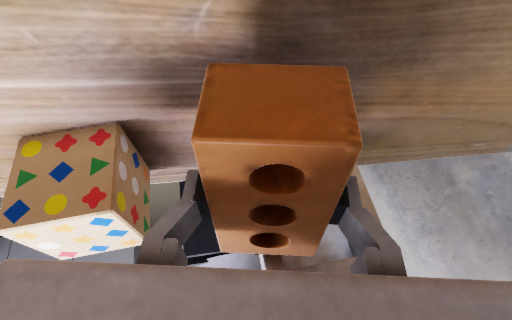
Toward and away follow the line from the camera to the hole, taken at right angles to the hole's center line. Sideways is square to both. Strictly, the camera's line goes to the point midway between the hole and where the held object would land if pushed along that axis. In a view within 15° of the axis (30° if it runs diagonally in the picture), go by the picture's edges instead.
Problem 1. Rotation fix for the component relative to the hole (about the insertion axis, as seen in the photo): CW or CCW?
CCW
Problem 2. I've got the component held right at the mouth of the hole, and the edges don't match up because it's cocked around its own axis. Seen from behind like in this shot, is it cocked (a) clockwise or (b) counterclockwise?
a
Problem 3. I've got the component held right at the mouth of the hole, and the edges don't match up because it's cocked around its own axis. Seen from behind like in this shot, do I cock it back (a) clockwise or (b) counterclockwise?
b
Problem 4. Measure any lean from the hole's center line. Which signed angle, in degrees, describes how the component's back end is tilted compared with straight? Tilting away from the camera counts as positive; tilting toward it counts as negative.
+5°
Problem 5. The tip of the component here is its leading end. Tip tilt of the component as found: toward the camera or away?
As found, the tip is tilted 5° toward the camera.
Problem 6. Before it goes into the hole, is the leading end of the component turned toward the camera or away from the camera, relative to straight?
toward
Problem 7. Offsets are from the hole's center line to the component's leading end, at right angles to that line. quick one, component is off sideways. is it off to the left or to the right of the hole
to the left
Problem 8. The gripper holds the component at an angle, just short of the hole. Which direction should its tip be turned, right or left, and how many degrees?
Left, 2 degrees
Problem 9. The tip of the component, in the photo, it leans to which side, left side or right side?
right
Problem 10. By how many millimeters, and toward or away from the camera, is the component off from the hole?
13 mm toward the camera.
